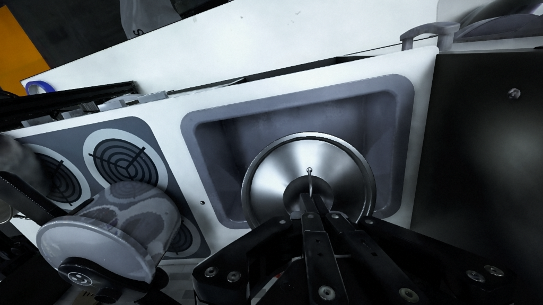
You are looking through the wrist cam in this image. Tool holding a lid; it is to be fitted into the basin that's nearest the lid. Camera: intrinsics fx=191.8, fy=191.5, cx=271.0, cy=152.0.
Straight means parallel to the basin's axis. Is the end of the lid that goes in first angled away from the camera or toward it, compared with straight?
away

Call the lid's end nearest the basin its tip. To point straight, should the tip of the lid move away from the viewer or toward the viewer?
toward

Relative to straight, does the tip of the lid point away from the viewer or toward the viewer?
away

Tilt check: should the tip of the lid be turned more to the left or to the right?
right

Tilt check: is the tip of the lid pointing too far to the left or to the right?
left

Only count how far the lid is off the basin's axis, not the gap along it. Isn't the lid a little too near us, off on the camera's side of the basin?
Yes

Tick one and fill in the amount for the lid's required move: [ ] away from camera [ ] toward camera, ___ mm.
Away from camera, 10.6 mm

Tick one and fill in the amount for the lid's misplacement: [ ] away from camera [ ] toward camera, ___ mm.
Toward camera, 10.6 mm

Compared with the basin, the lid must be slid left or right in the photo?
Left

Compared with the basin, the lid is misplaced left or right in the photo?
Right

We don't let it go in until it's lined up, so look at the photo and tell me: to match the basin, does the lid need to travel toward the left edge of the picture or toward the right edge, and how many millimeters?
Toward the left edge, 10.2 mm
